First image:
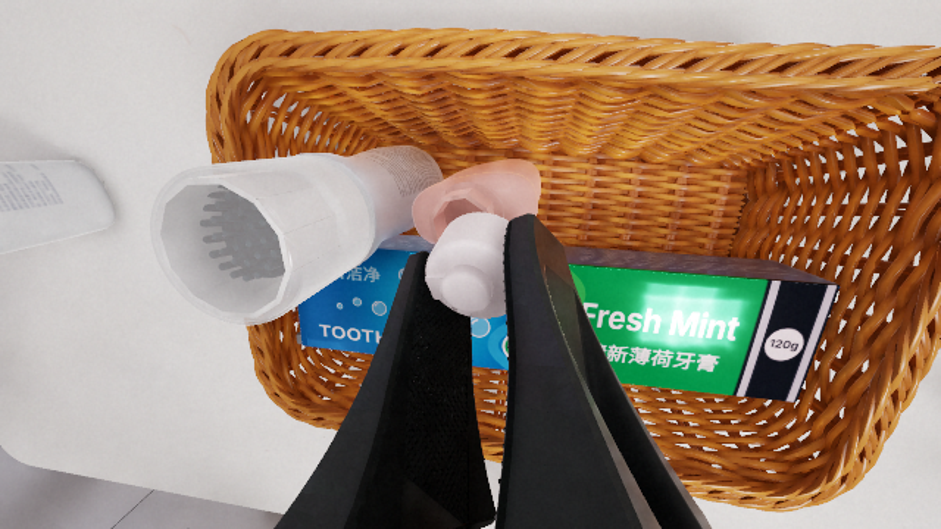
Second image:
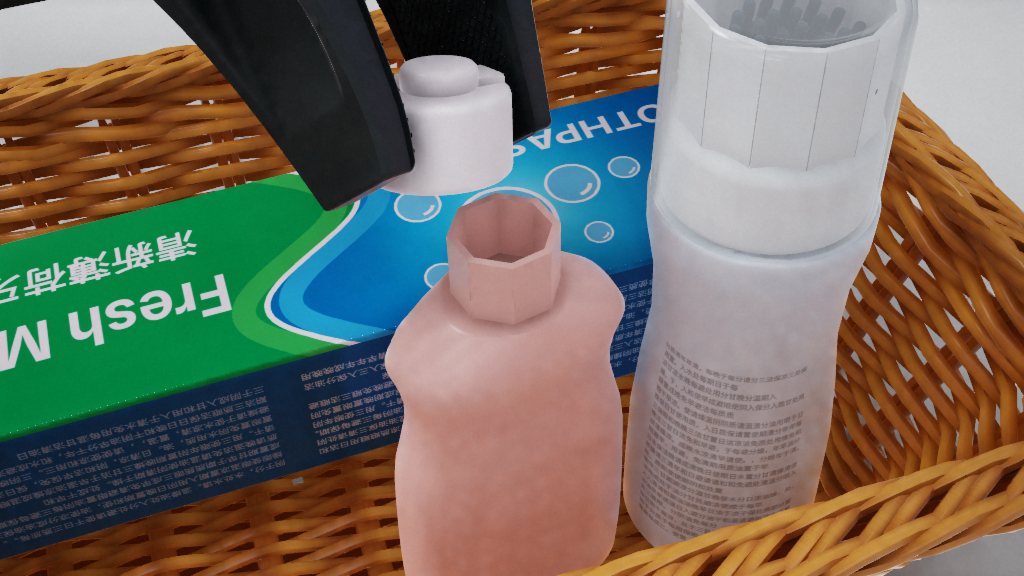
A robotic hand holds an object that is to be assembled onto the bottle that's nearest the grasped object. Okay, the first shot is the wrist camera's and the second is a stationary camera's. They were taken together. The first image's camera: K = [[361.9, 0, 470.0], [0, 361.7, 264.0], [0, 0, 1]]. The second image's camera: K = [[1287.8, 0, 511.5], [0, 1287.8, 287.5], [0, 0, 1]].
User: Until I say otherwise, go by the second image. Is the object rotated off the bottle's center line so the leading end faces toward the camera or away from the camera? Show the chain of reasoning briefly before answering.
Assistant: If it were straight, the object would be seen about 51° from end-on
It's seen about 71° from end-on
Its back end leans 71 - 51 = 20° away from the camera, so its leading end points toward the camera
Answer: toward
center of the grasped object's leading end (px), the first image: (486, 250)
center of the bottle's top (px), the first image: (460, 225)
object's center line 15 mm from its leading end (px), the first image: (471, 285)
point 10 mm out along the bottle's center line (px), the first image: (453, 233)
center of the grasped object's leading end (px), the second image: (438, 172)
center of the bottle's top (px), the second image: (503, 229)
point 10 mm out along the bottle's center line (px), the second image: (501, 185)
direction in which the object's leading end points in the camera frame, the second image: [0.02, 0.91, 0.41]
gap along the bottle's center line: 13.3 mm
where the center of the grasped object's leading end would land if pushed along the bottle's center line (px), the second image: (442, 230)
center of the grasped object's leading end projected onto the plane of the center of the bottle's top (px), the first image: (491, 238)

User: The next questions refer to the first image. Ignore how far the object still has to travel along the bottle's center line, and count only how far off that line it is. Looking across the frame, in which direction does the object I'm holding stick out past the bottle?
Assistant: To the right.

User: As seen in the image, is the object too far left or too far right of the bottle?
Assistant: Too far right

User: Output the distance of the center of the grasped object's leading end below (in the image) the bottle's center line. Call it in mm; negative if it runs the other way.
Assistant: 3.7

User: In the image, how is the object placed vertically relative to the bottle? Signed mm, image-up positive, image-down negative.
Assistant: -3.7 mm
